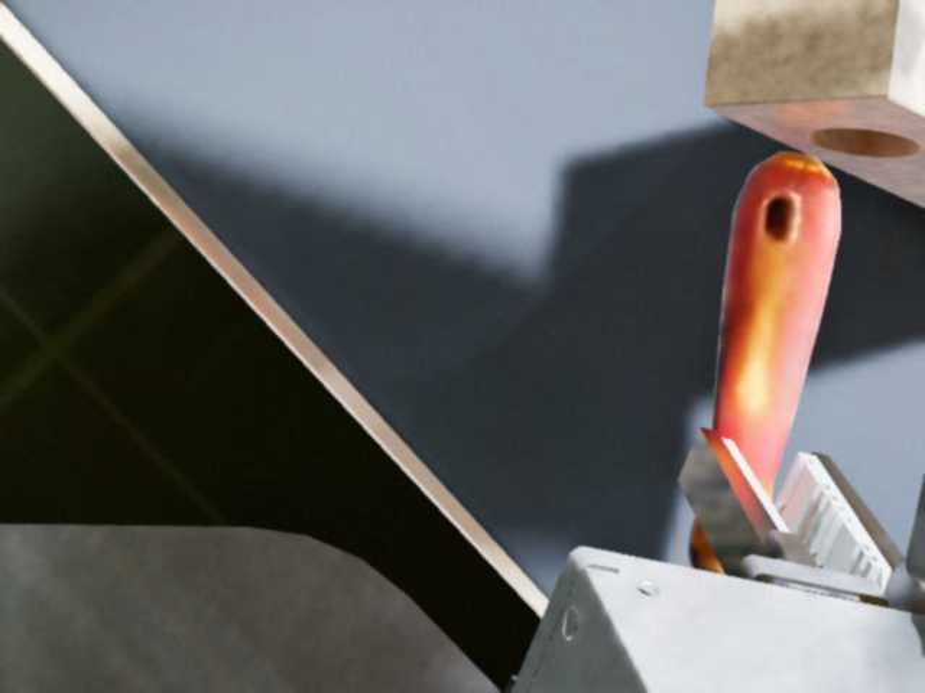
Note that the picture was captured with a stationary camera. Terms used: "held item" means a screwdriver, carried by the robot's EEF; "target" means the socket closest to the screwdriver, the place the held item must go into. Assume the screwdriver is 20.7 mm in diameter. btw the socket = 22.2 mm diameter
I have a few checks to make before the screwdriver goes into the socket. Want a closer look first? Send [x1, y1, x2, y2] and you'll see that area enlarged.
[355, 0, 925, 570]
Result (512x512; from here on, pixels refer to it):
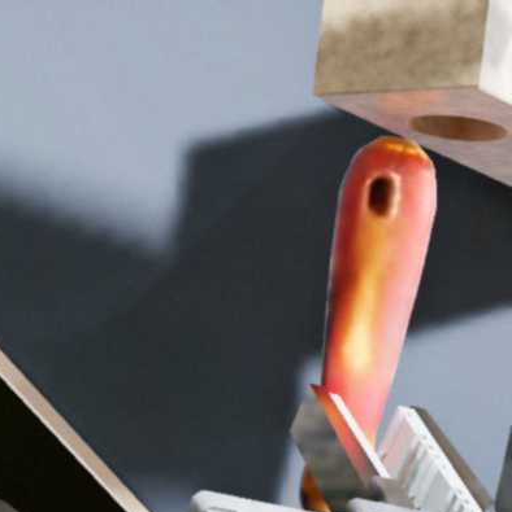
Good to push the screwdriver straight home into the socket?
No. Swing the screwdriver's rear end 3.2 deg to the right and 5.3 deg toward the viewer, pivoting on its leading end. Move the screwdriver 12 mm to the right and 5 mm away from the viewer. Then slide it straight in.
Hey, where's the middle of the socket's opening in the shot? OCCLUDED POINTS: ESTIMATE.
(457, 128)
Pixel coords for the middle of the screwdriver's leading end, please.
(398, 139)
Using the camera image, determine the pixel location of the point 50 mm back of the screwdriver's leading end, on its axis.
(357, 369)
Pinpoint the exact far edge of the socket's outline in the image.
(455, 140)
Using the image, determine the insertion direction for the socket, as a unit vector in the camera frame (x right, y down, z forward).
[0.13, -0.98, 0.16]
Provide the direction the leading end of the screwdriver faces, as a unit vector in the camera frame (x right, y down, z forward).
[0.18, -0.98, 0.06]
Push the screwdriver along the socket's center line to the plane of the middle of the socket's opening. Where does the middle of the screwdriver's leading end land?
(401, 116)
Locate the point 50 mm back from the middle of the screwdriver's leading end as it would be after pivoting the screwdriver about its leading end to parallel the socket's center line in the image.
(370, 368)
